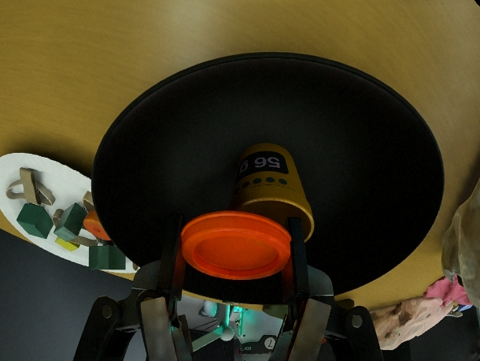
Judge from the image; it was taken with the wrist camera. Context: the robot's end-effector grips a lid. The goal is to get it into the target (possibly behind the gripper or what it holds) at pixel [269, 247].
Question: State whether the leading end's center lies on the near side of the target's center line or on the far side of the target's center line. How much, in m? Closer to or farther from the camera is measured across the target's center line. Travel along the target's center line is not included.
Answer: 0.0041 m to the near side
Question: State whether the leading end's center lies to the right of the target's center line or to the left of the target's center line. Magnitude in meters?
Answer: 0.0160 m left
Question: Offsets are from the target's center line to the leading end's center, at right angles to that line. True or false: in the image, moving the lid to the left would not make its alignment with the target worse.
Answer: False
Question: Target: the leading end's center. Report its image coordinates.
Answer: [236, 244]
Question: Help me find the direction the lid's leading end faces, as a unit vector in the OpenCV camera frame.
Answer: [0.07, -0.81, 0.58]
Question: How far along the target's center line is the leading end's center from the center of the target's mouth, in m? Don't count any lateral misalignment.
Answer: 0.0012 m
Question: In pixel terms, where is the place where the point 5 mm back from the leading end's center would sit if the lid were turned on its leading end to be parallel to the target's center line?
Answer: [235, 253]
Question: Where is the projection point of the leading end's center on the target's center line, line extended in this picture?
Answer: [269, 249]
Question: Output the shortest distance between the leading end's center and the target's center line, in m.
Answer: 0.0165
